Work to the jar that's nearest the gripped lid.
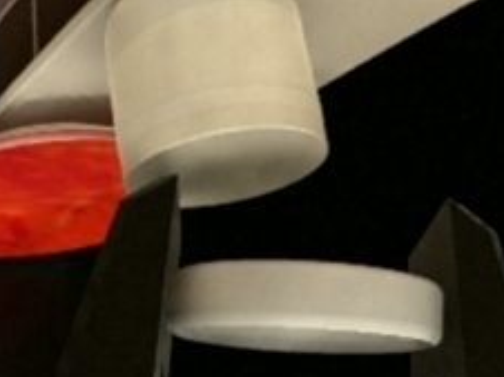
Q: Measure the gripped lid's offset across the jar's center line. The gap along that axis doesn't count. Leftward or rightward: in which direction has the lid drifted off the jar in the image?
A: Rightward
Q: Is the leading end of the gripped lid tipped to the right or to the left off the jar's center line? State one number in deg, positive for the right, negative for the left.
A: 15.1
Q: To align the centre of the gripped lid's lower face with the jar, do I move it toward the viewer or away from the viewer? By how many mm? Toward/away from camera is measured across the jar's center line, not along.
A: away, 11.2 mm
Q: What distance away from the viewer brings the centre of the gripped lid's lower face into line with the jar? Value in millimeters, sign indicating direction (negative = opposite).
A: 11.2
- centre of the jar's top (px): [227, 172]
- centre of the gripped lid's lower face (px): [304, 288]
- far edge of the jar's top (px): [236, 201]
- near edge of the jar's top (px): [215, 133]
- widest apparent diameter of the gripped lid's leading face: 275 px
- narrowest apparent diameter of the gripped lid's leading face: 46 px
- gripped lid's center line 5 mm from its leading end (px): [303, 318]
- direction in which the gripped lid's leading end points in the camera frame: [0.04, -0.96, 0.27]
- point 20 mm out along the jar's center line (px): [247, 274]
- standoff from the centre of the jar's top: 26.4 mm
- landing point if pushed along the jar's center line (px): [273, 141]
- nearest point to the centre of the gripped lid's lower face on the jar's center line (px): [254, 309]
